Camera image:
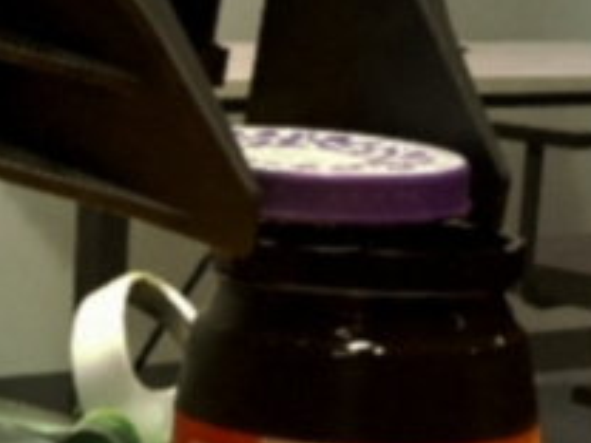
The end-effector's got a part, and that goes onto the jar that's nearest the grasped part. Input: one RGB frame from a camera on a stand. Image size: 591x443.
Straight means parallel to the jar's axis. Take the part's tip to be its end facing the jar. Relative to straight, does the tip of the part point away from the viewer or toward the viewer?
away
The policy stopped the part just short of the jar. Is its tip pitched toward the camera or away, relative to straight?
Its tip is pitched away from the camera.
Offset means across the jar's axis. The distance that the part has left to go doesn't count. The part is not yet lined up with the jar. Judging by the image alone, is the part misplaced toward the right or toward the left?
Toward the left
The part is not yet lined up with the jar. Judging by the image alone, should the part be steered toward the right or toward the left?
Toward the right
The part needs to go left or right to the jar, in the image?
Right
